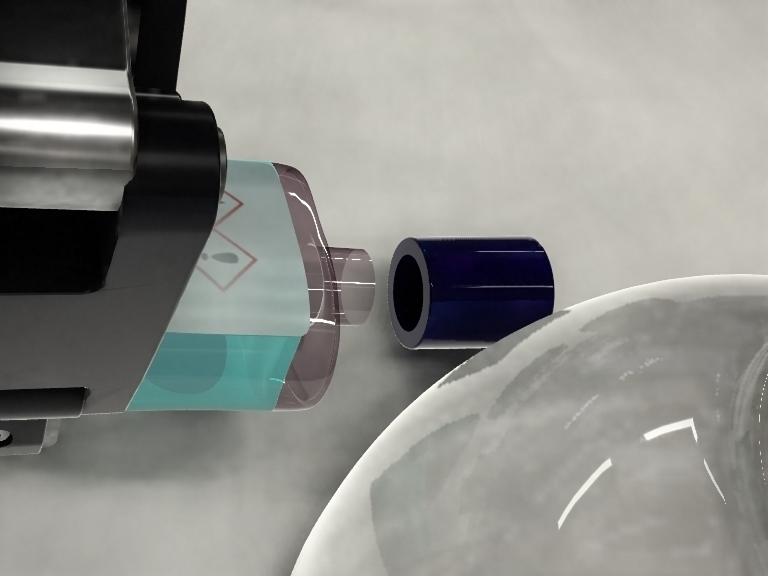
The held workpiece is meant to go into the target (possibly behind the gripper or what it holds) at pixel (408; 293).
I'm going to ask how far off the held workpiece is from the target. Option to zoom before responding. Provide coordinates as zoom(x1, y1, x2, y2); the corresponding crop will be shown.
zoom(130, 50, 510, 430)
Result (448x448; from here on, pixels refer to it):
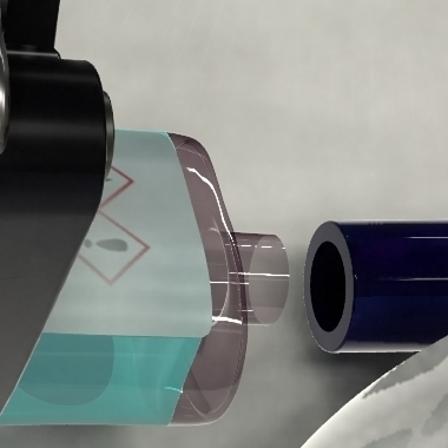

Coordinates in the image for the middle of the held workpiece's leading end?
(268, 279)

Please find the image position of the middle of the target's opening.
(328, 286)

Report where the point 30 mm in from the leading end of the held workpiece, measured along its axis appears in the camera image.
(91, 272)

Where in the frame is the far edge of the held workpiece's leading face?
(248, 279)

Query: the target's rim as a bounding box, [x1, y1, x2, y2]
[310, 241, 347, 332]

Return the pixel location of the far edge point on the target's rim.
(310, 286)

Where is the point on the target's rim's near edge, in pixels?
(347, 286)

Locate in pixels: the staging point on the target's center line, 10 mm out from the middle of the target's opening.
(272, 287)

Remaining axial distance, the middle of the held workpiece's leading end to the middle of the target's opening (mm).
11 mm

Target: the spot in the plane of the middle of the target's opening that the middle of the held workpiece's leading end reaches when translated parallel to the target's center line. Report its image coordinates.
(331, 278)

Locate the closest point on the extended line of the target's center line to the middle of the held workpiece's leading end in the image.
(265, 287)

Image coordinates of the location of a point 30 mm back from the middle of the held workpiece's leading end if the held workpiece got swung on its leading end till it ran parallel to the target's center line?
(87, 282)

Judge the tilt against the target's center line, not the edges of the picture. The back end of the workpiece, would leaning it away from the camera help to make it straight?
Yes

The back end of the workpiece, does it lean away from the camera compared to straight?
No

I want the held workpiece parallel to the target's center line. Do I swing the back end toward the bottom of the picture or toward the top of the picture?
down

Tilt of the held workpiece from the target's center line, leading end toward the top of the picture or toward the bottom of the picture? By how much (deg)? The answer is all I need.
down, 3 degrees

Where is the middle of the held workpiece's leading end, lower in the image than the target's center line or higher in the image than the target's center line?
higher

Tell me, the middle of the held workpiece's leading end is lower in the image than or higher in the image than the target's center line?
higher
